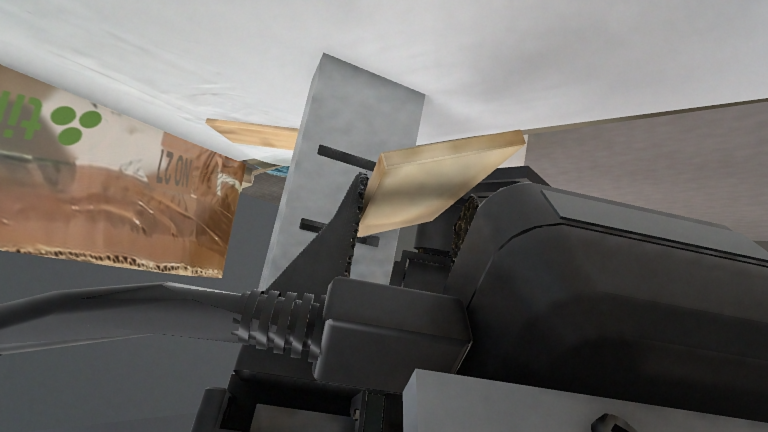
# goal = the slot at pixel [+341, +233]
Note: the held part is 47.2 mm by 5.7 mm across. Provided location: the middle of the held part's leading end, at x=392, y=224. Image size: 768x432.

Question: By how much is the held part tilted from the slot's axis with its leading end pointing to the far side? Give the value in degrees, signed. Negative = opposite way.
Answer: 9

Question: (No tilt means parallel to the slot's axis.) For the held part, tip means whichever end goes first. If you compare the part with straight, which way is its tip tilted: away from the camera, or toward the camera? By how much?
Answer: Away from the camera, 9 degrees

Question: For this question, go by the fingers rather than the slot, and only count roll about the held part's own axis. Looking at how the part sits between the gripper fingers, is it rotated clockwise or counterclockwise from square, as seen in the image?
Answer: Counterclockwise

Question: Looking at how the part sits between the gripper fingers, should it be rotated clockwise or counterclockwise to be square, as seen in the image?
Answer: Clockwise

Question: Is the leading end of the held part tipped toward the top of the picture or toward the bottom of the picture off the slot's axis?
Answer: Down

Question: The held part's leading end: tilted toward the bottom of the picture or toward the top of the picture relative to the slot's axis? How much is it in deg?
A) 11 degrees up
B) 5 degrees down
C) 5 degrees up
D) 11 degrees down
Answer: D

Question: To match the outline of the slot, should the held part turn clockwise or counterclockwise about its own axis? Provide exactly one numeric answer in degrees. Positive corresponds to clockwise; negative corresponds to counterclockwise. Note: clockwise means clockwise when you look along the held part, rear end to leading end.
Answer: 24

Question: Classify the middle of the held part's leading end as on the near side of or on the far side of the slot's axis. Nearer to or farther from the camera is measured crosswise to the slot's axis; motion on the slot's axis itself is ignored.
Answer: Far side

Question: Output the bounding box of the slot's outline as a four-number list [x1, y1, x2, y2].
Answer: [298, 217, 380, 247]

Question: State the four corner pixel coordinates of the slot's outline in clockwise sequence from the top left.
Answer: x=301, y=217, x=380, y=237, x=378, y=247, x=298, y=228

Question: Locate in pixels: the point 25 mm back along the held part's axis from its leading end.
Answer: x=402, y=212

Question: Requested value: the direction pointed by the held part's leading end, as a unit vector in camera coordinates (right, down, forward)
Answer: [-0.18, 0.26, 0.95]

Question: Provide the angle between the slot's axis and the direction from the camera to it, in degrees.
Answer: 15 degrees

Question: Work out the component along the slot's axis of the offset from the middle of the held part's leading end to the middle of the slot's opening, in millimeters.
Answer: 18.0 mm

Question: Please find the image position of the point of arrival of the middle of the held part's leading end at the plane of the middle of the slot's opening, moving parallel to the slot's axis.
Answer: x=380, y=226

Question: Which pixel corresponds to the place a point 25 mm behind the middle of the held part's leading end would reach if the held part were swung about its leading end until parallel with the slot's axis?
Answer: x=411, y=220
